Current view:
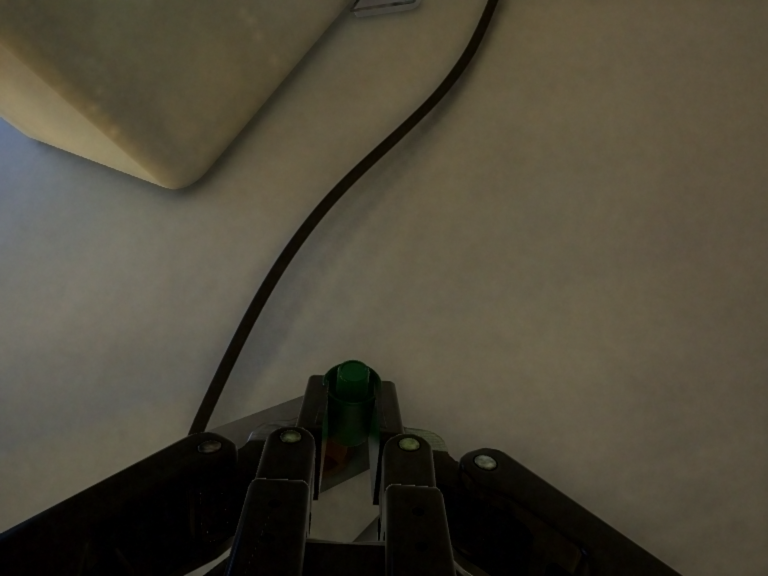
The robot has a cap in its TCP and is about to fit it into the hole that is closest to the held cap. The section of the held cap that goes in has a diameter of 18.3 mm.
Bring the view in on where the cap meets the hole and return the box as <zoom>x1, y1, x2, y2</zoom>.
<zoom>250, 320, 490, 560</zoom>
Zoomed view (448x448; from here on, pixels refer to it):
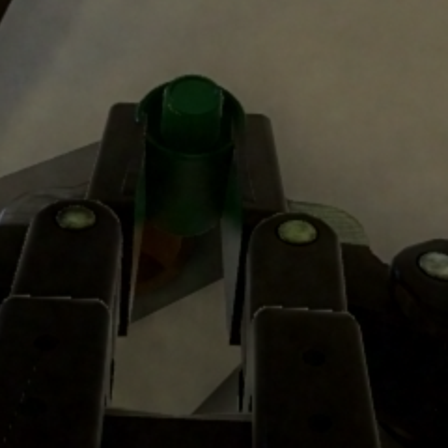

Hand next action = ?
Tilt the cap's tail end 4° farther from the camera, pivoting on its leading end. Shift the cap 11 mm left and 5 mm closer to the camera. Then push it straight in.
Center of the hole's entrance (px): (117, 233)
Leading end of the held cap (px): (183, 202)
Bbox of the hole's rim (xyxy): [50, 185, 181, 286]
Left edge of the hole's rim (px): (51, 229)
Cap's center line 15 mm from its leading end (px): (188, 145)
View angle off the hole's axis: 42°
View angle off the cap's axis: 39°
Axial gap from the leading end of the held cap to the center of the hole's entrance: 3 mm
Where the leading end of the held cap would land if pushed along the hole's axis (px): (182, 213)
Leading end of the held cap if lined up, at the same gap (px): (117, 221)
